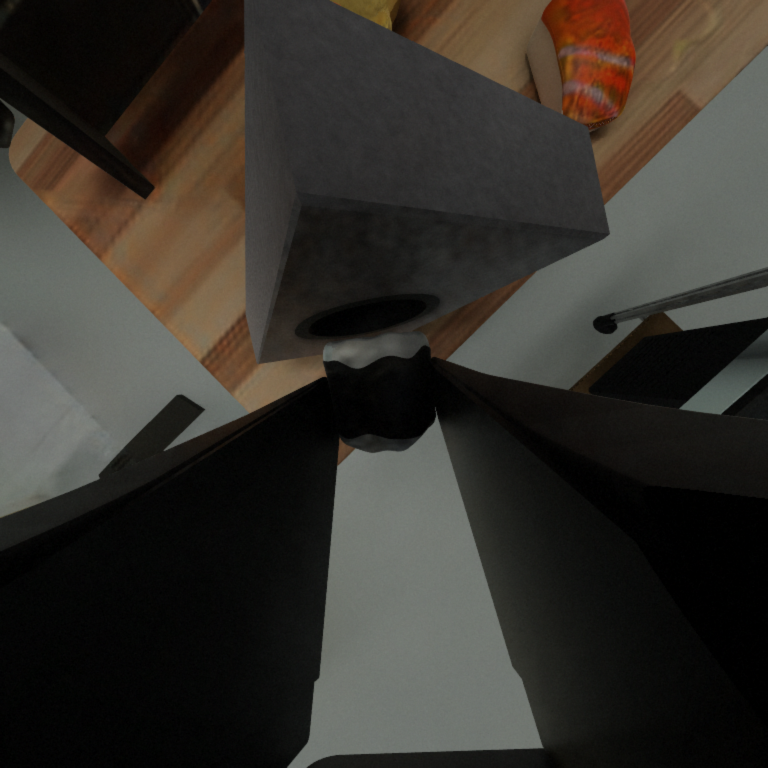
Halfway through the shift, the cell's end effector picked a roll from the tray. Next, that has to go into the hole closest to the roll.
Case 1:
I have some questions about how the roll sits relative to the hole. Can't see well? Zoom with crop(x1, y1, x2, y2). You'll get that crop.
crop(280, 260, 520, 500)
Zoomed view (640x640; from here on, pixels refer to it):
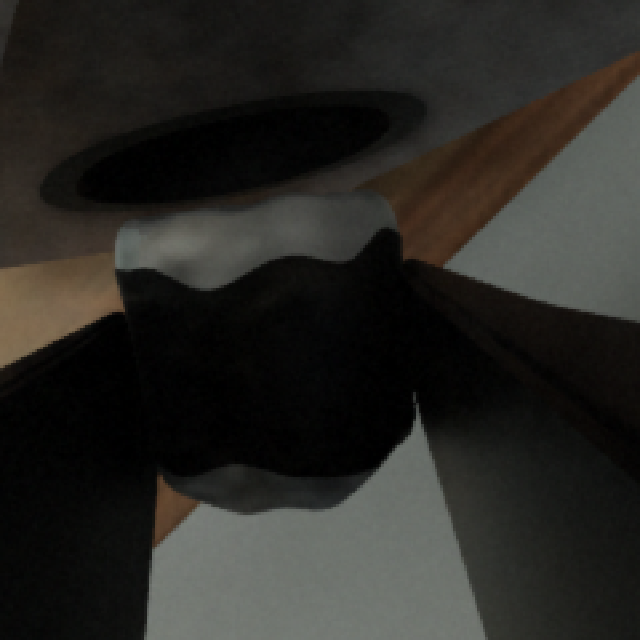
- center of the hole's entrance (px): (234, 162)
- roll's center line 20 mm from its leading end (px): (272, 367)
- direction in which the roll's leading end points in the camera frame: [-0.14, -0.98, -0.11]
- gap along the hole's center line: 5.3 mm
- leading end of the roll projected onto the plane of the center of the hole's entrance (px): (239, 159)
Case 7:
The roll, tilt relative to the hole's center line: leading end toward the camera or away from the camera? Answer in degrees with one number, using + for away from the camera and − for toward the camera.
-5
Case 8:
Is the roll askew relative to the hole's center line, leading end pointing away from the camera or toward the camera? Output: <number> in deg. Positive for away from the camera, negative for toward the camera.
-5
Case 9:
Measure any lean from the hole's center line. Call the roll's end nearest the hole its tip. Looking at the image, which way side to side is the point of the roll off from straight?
Right
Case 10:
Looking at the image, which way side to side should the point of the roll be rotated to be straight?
Left
